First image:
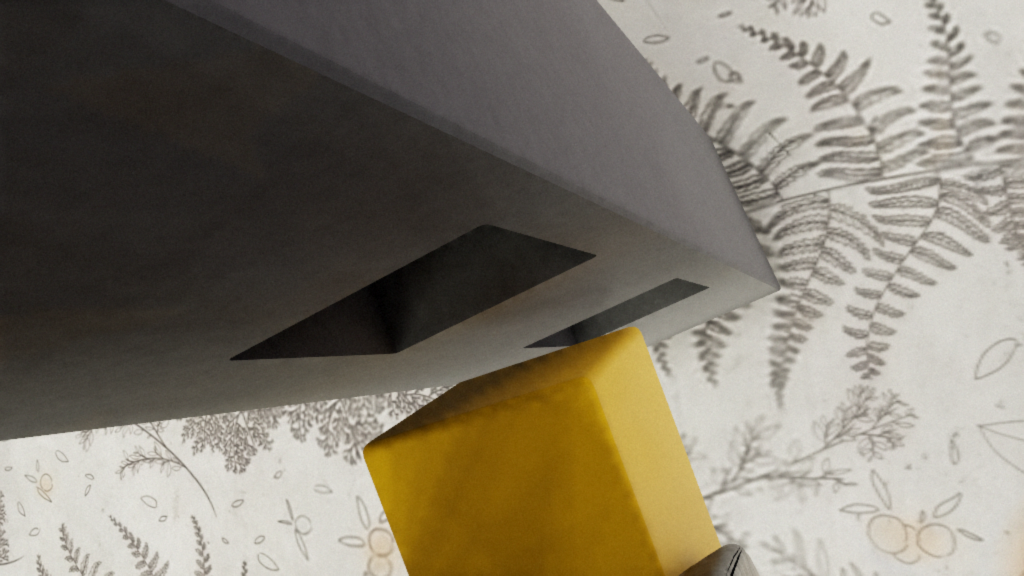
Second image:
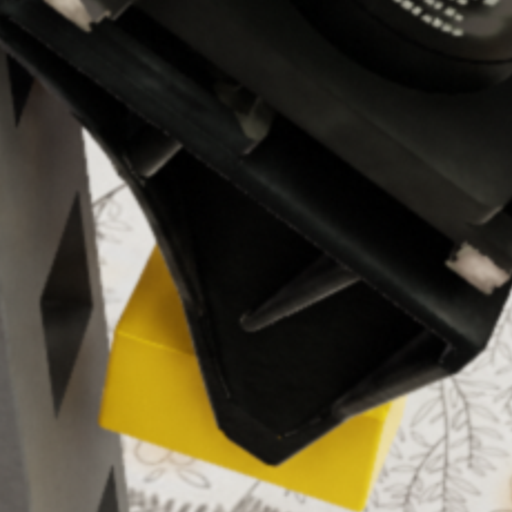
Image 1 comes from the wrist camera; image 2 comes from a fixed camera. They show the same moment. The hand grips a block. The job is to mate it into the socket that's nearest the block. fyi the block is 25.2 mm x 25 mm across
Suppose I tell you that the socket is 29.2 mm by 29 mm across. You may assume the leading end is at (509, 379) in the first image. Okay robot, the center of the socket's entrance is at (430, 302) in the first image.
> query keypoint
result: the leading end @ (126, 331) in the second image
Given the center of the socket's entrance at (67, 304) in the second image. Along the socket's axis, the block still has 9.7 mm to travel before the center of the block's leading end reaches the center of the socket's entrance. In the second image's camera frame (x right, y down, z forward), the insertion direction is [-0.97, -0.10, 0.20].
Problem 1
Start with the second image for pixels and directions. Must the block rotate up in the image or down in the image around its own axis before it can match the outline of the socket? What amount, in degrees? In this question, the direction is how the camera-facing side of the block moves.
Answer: 1 deg down
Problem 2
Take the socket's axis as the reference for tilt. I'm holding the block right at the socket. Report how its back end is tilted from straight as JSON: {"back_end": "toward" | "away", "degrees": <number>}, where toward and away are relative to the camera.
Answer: {"back_end": "away", "degrees": 5}
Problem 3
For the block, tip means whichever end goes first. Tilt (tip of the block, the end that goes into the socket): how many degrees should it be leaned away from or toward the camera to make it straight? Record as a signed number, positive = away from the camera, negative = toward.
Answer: 5°
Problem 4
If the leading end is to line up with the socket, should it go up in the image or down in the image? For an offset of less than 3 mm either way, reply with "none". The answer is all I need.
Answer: Up
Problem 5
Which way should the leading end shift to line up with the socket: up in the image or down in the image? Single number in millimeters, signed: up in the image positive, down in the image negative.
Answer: 3.6
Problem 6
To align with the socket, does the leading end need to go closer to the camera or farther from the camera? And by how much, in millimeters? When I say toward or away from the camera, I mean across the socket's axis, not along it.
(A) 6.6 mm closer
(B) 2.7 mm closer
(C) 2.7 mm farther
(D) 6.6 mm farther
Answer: A
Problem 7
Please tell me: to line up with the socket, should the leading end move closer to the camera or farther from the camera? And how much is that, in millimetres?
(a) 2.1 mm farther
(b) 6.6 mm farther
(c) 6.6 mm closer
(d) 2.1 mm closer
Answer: c
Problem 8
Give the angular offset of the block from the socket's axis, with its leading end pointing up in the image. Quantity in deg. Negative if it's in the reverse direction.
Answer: 13
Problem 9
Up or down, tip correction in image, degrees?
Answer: Down 13°
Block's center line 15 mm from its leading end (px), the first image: (558, 509)
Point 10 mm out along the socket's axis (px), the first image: (463, 394)
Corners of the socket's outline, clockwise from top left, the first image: (225, 360), (484, 223), (598, 255), (396, 353)
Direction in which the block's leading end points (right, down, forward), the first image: [-0.35, -0.94, -0.02]
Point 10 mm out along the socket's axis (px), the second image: (122, 310)
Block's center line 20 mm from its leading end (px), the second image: (233, 366)
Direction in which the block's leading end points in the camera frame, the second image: [-0.94, -0.31, 0.12]
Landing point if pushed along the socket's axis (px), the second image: (73, 326)
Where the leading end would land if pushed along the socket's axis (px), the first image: (478, 297)
